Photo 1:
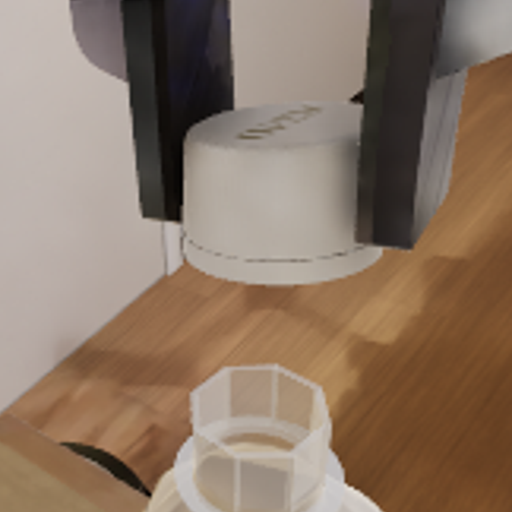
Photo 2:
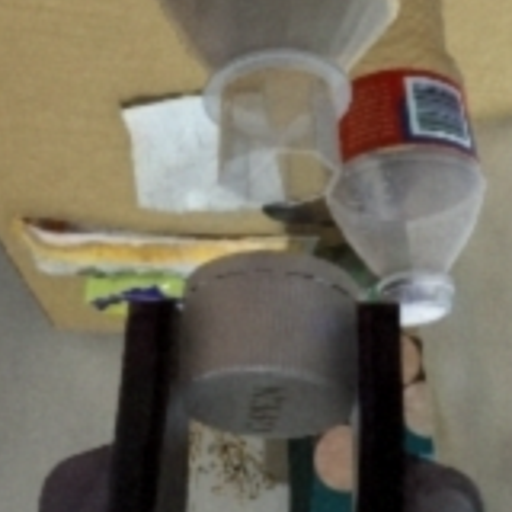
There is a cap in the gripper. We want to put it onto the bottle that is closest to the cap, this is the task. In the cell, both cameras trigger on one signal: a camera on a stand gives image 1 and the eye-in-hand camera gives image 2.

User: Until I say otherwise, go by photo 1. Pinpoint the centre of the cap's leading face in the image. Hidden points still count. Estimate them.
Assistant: [278, 247]

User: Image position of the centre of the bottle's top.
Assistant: [257, 408]

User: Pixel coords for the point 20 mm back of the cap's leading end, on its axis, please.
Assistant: [284, 128]

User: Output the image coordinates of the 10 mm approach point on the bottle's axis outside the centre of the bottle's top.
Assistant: [258, 370]

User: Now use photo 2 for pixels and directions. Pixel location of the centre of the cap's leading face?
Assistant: [271, 297]

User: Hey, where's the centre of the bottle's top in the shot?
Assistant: [279, 178]

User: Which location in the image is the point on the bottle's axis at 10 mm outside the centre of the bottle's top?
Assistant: [281, 222]

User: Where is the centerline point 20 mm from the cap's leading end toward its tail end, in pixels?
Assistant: [265, 403]

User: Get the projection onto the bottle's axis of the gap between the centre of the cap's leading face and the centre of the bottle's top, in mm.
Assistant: 30 mm

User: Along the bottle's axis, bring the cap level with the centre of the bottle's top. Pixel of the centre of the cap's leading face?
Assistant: [268, 153]

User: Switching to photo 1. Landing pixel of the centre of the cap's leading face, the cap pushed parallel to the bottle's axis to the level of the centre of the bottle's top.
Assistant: [272, 372]

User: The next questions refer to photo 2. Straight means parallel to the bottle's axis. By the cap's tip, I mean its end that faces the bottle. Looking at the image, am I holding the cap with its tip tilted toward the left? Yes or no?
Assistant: No

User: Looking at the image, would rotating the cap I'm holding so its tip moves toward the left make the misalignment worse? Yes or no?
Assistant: No

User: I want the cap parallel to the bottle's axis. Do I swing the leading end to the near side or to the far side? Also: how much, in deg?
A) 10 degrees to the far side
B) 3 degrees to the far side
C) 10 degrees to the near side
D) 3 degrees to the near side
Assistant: C

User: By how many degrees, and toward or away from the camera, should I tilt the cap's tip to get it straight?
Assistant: 10 degrees, toward the camera.

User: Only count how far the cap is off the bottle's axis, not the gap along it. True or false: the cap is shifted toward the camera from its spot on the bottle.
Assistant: True

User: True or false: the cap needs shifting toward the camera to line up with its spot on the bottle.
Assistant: False
